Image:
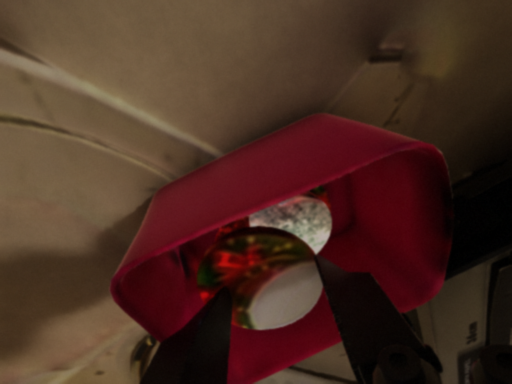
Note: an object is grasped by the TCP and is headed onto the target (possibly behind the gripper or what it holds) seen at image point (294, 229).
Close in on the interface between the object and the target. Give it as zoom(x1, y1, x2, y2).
zoom(80, 94, 370, 384)
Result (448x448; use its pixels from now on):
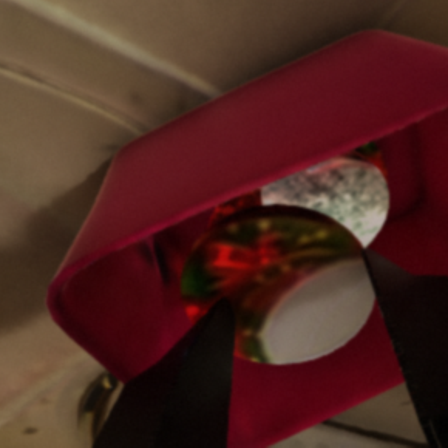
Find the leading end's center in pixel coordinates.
[277, 286]
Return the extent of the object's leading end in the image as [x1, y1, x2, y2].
[182, 204, 373, 355]
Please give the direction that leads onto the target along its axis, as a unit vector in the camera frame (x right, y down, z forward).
[-0.19, -0.48, 0.85]
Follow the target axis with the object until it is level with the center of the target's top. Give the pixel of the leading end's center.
[260, 222]
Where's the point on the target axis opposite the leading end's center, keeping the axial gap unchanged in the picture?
[361, 269]
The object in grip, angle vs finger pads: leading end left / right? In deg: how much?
Hard to tell from this view: probably between 13 deg left and 19 deg right. A closer look or another angle would help.
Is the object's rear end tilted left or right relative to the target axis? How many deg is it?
9 deg left
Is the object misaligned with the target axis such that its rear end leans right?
no
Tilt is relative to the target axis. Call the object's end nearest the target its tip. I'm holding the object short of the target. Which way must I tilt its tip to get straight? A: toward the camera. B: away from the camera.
A
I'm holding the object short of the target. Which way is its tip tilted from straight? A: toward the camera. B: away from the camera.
B
